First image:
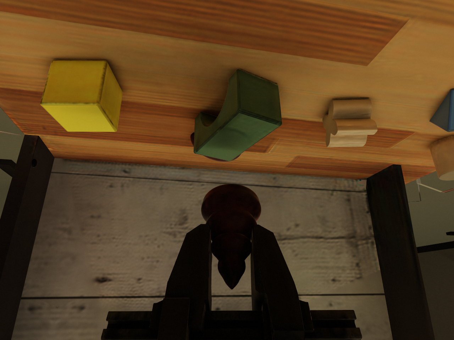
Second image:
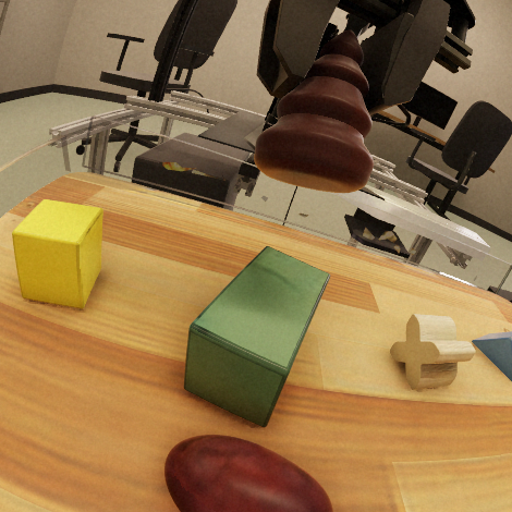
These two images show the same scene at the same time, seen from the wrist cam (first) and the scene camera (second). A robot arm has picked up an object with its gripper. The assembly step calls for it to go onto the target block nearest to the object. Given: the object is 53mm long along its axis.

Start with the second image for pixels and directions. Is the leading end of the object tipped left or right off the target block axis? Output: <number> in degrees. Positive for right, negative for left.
9

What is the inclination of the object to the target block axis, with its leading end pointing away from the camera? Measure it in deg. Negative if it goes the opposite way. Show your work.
If it were straight, the object would be seen about 76° from end-on
It's seen about 99° from end-on
Its back end leans 99 - 76 = 23° farther from the camera, so its leading end points closer to the camera
Final answer: -23
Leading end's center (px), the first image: (231, 200)
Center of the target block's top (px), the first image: (233, 140)
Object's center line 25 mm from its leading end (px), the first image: (231, 236)
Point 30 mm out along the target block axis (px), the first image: (234, 185)
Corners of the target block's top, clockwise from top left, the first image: (192, 153), (238, 110), (283, 125), (230, 162)
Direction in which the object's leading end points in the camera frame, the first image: [0.00, -0.68, 0.73]
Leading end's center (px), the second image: (307, 181)
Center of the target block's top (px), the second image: (274, 293)
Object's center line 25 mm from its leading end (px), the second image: (328, 101)
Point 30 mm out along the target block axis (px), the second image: (304, 211)
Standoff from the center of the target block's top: 38.8 mm
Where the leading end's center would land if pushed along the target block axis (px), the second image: (267, 292)
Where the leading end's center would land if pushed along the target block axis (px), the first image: (230, 140)
